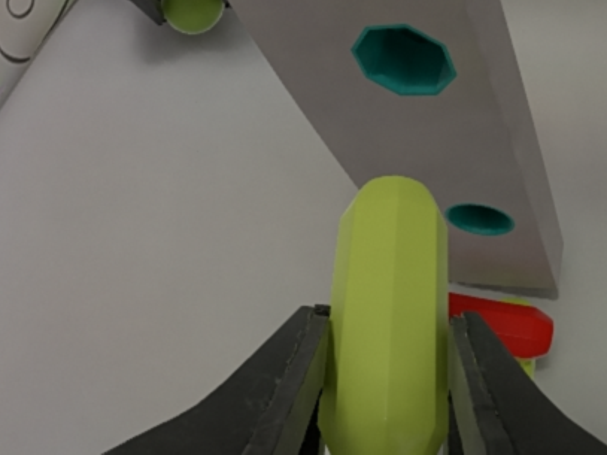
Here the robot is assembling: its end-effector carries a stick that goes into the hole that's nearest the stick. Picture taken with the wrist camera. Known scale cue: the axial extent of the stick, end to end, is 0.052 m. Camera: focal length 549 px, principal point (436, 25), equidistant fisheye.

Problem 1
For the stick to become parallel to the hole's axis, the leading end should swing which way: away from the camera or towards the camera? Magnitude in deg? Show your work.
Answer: If it were straight, the stick would be seen about 64° from end-on
It's seen about 57° from end-on
Its back end leans 64 - 57 = 7° towards the camera, so its leading end points away from the camera
Answer: 7 degrees towards
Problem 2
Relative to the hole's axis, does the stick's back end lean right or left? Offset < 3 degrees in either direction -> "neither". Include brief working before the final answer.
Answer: Leading end at (395, 193)
30 mm back along its center line: (387, 341)
If it were straight, that would be at (350, 339)
The difference has a component of 34.4 px right
At about 6.04 px/mm, that's 34.4 / 6.04 = 5.7 mm
Its back end leans asin(5.7 / 30) = 11° that way, so its leading end points left
Answer: Right
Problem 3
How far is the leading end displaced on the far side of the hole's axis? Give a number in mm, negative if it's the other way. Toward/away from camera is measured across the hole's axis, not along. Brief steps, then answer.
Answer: Leading end at (395, 193), hole at (403, 62)
Gap along the axis ≈ 24.2 mm
Pushed straight in, it lands at (425, 97)
Its miss has a component of 26.5 px away from the camera
Scale that way ≈ 2.9 px/mm
Offset = 26.5 / 2.9 = 9.1 mm
Answer: 9.1
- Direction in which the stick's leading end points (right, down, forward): [0.01, -0.64, 0.77]
